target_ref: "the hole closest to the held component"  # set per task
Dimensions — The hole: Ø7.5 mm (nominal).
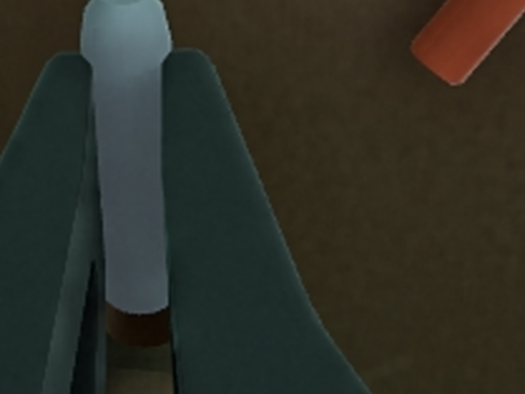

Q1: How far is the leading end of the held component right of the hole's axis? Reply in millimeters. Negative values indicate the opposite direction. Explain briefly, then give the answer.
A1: Leading end at (141, 291), hole at (145, 312)
Gap along the axis ≈ 2.4 mm
Pushed straight in, it lands at (142, 310)
Its miss has a component of 2.7 px left
Scale that way ≈ 12.15 px/mm
Offset = 2.7 / 12.15 = 0.2 mm
=> -0.2

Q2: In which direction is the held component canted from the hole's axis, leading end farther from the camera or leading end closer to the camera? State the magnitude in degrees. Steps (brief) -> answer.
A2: Leading end at (141, 291)
20 mm back along its center line: (128, 85)
If it were straight, that would be at (130, 106)
The difference has a component of 22.7 px farther from the camera
At about 8.75 px/mm, that's 22.7 / 8.75 = 2.6 mm
Its tail end leans asin(2.6 / 20) = 7° that way, so its leading end points closer to the camera
=> Closer, 7°
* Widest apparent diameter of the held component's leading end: 82 px
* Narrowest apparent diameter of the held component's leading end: 53 px
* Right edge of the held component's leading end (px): (182, 289)
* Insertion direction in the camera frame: [0.08, 0.77, 0.63]
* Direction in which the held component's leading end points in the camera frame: [0.08, 0.85, 0.53]
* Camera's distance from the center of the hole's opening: 13.5 cm
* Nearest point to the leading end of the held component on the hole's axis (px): (144, 292)
